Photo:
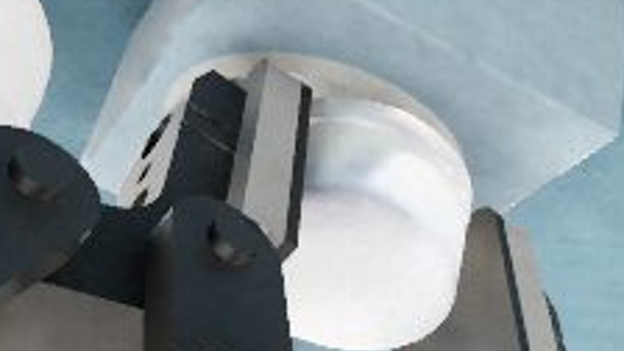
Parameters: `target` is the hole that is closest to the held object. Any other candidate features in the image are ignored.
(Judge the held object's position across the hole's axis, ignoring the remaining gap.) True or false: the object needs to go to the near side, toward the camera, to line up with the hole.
False
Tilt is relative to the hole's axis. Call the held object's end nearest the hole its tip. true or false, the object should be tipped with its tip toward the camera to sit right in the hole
true
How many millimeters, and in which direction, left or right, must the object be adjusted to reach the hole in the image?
7.3 mm, left
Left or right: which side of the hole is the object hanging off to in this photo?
right
